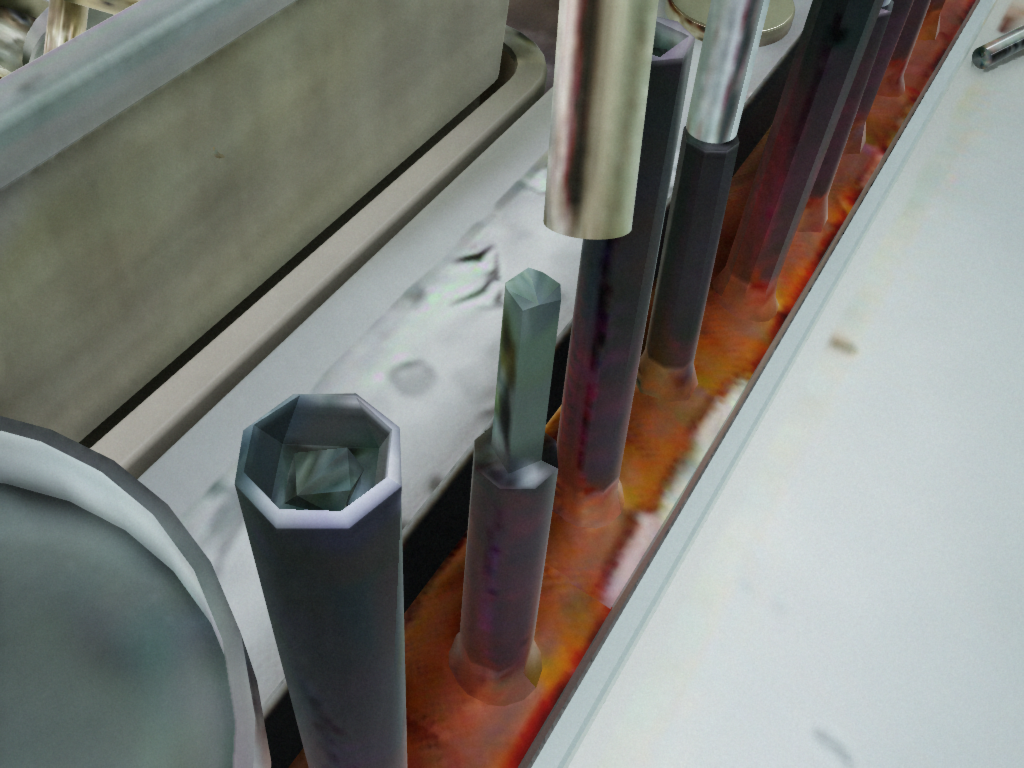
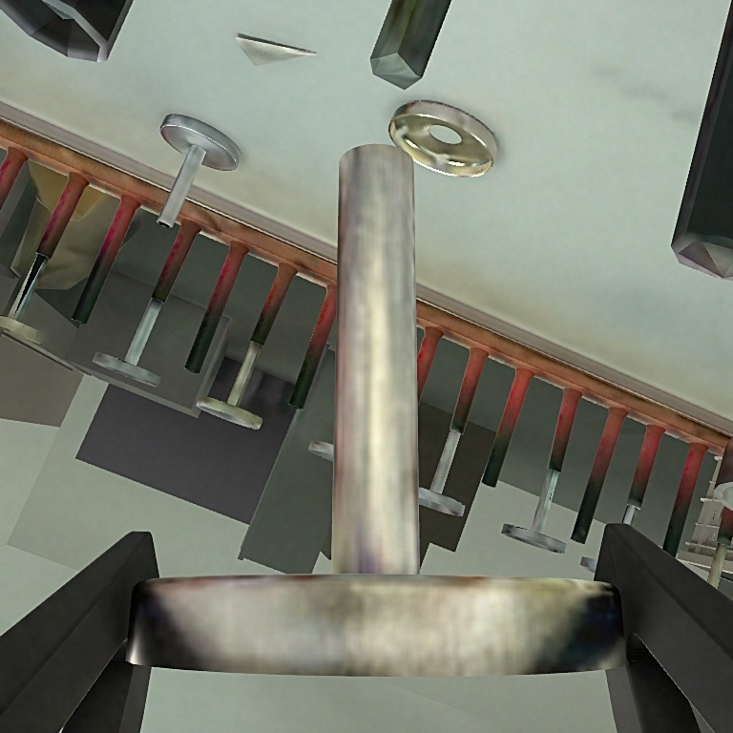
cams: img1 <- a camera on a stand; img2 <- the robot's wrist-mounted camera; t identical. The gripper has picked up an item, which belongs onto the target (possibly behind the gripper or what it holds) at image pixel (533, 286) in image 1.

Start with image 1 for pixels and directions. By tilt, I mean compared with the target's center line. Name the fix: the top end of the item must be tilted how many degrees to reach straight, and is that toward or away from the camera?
22 degrees toward the camera
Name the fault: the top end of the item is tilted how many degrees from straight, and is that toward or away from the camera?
22 degrees away from the camera
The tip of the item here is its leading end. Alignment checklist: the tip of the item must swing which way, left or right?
left
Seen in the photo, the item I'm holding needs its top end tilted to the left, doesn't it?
No
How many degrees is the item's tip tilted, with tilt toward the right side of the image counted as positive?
2°
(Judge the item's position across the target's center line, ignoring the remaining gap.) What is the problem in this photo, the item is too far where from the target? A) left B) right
B
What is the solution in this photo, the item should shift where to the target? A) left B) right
A
